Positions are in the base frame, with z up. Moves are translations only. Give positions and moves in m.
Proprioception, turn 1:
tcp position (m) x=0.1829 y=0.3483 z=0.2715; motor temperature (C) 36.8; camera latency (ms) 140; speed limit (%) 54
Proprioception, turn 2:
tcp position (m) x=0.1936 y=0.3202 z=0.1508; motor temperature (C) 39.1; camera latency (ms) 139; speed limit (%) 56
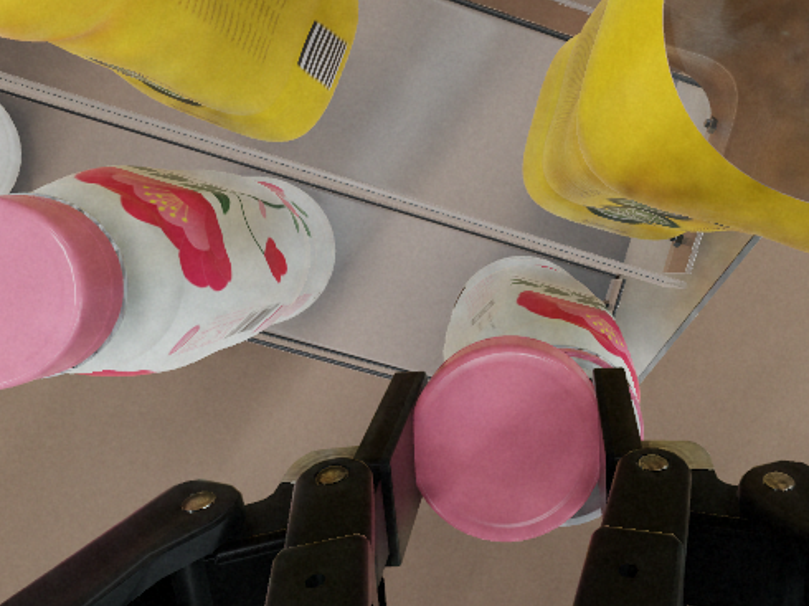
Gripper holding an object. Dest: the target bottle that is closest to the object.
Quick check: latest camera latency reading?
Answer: 139 ms
